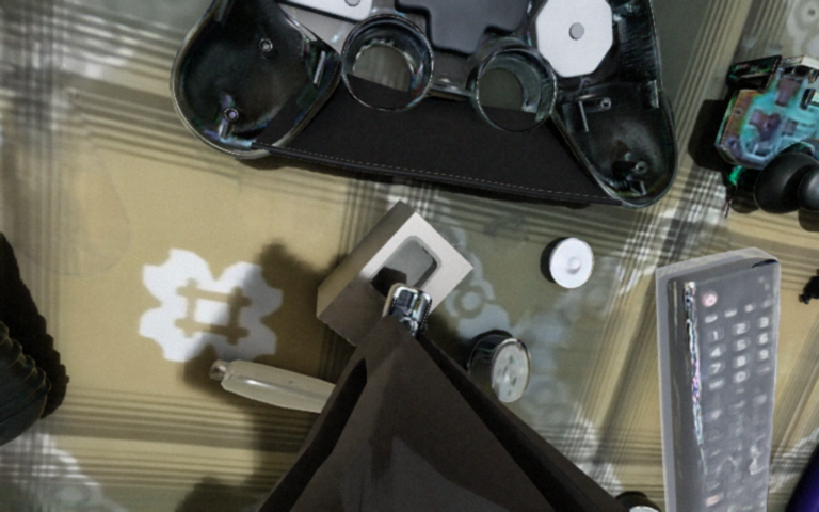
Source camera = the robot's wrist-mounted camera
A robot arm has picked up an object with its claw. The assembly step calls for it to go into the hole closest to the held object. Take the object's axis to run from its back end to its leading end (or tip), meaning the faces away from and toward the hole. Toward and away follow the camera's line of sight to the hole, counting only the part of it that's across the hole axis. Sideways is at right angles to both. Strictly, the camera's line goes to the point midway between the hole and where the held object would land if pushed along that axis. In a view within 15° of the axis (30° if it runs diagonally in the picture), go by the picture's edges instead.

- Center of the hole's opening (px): (404,274)
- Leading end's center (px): (399,318)
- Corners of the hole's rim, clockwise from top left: (411,236), (442,264), (397,311), (366,285)
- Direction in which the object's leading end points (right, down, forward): [-0.31, -0.14, 0.94]
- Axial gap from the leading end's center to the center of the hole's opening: 0.026 m
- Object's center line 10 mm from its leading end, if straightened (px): (406,334)
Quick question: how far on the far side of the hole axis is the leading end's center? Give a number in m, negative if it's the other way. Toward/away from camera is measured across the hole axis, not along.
0.001
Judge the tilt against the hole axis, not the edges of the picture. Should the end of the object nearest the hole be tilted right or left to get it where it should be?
right
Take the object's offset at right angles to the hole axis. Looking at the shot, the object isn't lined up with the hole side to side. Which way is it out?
Left
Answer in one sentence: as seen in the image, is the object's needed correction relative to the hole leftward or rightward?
Its needed correction is rightward.
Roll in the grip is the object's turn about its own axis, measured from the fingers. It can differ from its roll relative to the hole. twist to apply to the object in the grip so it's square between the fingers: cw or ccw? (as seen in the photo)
cw
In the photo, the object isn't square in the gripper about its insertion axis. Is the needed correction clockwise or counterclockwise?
Clockwise
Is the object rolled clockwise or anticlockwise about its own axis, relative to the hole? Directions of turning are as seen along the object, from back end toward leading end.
Anticlockwise
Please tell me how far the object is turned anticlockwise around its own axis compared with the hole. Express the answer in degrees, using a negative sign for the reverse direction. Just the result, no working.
23
